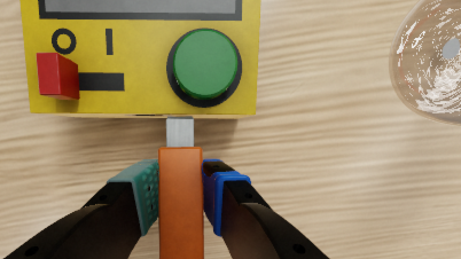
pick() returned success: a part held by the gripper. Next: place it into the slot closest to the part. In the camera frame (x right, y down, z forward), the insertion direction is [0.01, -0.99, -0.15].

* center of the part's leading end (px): [180, 117]
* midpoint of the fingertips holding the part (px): [182, 169]
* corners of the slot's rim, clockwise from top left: [132, 114], [161, 115], [163, 115], [135, 115]
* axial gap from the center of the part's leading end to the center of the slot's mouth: 1.4 mm
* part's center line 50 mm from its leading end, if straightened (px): [180, 221]
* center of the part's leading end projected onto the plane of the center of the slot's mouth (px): [180, 114]

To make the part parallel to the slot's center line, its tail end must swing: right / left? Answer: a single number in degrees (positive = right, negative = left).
0

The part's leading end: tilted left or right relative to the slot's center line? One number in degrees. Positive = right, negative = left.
0

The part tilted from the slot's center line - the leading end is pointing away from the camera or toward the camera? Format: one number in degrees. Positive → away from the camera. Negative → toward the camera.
10

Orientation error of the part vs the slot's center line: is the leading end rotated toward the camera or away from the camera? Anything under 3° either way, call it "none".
away

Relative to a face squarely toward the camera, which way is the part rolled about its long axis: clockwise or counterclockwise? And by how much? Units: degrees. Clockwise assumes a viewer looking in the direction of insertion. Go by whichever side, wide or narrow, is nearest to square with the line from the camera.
counterclockwise, 4°
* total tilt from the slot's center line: 10°
